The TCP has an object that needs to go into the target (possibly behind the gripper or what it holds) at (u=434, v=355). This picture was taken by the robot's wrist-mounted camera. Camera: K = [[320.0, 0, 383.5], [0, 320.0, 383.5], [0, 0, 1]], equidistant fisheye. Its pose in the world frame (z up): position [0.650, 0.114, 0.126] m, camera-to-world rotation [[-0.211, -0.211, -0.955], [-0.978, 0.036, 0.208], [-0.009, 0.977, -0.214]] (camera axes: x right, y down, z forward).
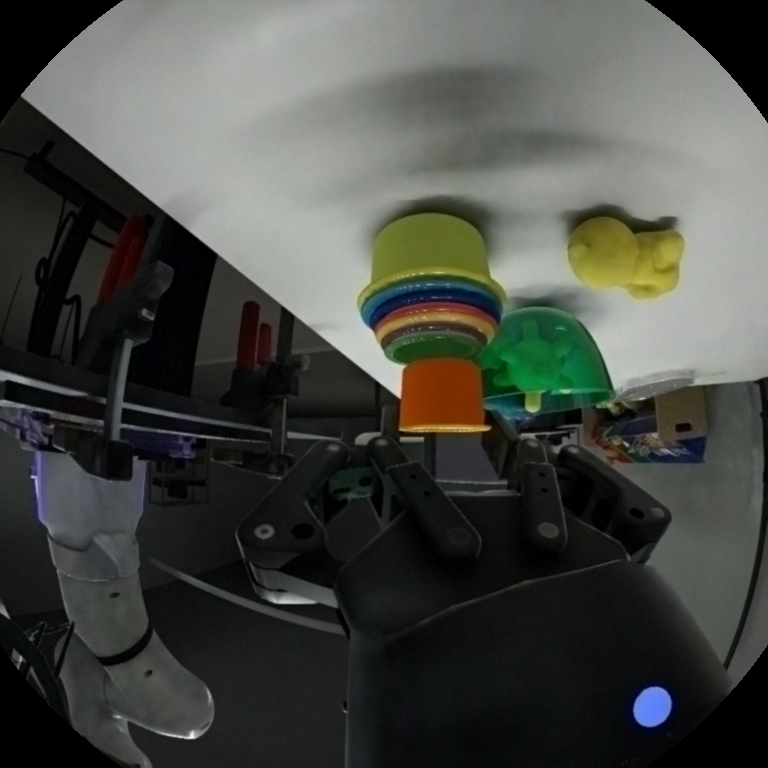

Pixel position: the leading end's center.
[441, 366]

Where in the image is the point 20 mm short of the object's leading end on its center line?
[441, 404]

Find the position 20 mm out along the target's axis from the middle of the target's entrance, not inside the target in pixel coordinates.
[435, 391]

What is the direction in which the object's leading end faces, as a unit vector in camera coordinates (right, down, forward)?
[0.02, -0.98, 0.18]

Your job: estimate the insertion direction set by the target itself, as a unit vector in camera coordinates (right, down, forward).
[0.01, -0.98, 0.21]

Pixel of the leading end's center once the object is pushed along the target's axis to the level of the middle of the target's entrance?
[441, 354]

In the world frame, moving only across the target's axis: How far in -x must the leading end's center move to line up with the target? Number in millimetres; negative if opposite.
1.9

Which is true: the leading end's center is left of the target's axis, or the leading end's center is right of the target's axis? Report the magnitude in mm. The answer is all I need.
3.7 mm right

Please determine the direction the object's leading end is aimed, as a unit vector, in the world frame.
[0.03, -0.02, -1.00]

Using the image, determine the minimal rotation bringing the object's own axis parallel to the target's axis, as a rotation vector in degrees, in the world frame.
[1, 2, 0]

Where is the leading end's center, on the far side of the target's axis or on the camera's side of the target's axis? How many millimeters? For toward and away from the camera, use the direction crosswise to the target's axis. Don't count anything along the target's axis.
2.0 mm to the camera's side

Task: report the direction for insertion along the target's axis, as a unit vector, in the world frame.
[0.00, 0.00, -1.00]
